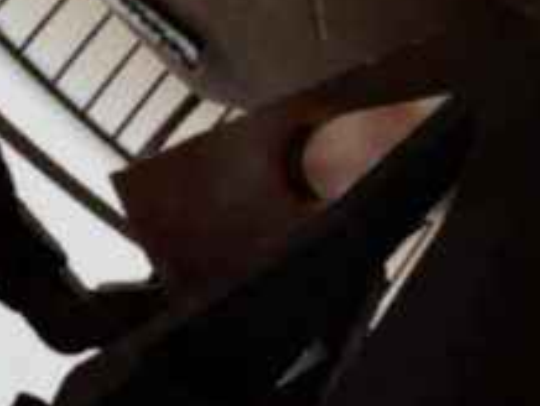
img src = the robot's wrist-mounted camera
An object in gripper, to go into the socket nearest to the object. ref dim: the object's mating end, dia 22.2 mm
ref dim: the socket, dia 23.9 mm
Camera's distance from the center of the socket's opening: 14.1 cm
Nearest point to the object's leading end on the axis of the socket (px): (330, 161)
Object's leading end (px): (337, 161)
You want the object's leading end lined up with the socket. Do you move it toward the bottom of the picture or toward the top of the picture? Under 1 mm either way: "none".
none
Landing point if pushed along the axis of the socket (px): (333, 161)
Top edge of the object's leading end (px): (336, 122)
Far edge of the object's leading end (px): (371, 161)
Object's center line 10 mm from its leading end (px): (357, 161)
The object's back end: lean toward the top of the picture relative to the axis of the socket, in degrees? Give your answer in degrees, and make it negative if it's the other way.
+0.1
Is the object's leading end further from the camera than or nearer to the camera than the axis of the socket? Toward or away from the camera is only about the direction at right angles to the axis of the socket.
Further
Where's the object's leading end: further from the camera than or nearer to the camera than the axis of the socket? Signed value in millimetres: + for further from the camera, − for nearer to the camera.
+1.7
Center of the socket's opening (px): (326, 161)
